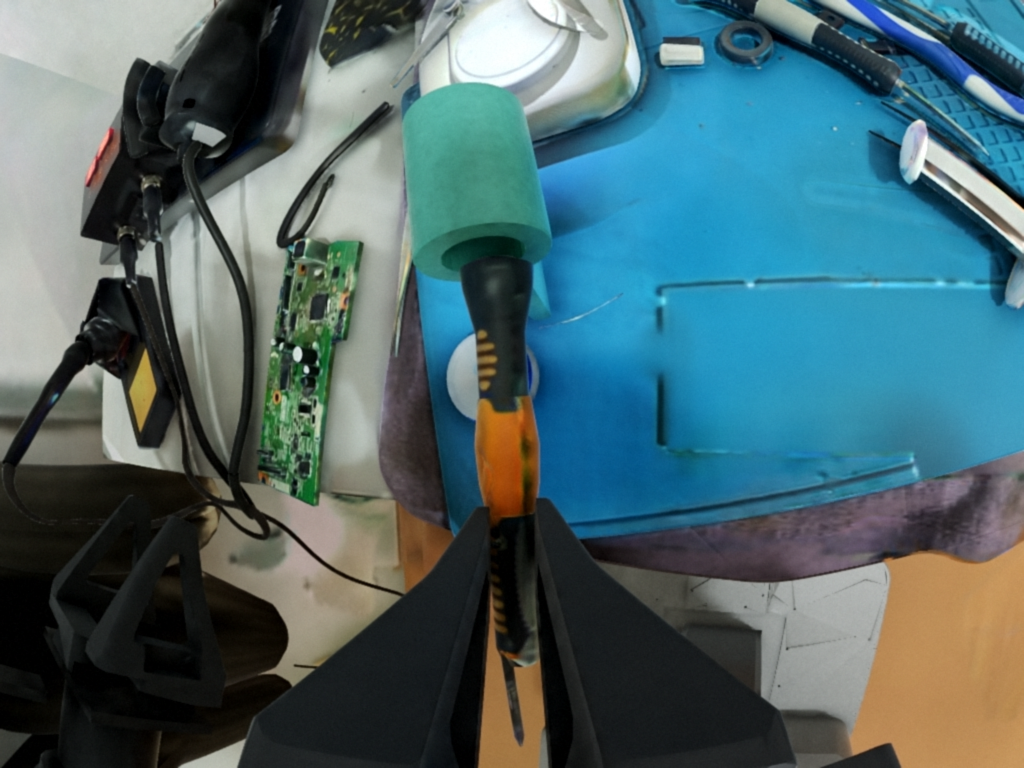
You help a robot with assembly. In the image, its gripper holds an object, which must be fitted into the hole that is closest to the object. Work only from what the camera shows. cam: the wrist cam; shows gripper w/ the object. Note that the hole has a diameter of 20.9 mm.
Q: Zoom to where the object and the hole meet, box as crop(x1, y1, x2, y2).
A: crop(360, 180, 680, 500)
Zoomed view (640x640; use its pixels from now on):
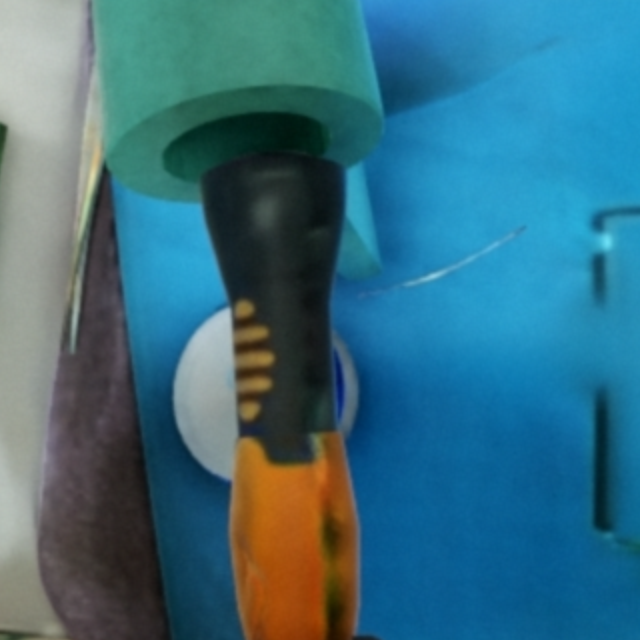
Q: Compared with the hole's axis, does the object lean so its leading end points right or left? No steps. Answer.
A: right
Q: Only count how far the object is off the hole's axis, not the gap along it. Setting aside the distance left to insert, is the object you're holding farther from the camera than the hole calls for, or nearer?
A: Farther
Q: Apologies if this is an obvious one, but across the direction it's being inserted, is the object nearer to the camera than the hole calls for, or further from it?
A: further
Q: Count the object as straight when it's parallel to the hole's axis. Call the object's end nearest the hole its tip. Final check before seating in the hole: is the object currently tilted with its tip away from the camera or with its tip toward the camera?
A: It is tilted with its tip 6° toward the camera.
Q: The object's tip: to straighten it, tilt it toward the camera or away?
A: Away, by 6°.
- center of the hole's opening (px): (246, 151)
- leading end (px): (272, 162)
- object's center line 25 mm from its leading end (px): (284, 364)
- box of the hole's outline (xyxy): [160, 111, 331, 185]
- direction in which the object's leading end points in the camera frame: [-0.06, -1.00, 0.04]
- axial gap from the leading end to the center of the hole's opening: 1.3 mm
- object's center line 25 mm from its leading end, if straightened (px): (303, 358)
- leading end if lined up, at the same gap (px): (248, 160)
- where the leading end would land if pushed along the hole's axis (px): (270, 152)
